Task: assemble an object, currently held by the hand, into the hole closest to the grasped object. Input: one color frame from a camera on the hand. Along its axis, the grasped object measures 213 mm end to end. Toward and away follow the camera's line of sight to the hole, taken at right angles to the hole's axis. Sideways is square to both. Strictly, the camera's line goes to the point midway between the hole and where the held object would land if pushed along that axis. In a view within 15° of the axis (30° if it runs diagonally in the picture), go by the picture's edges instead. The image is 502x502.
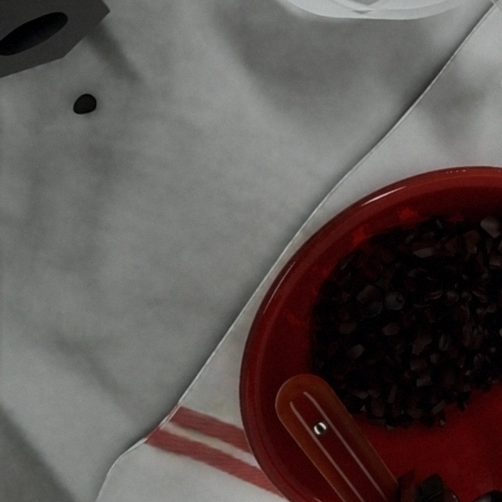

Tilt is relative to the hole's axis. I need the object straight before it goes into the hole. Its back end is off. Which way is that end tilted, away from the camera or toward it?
Toward the camera.
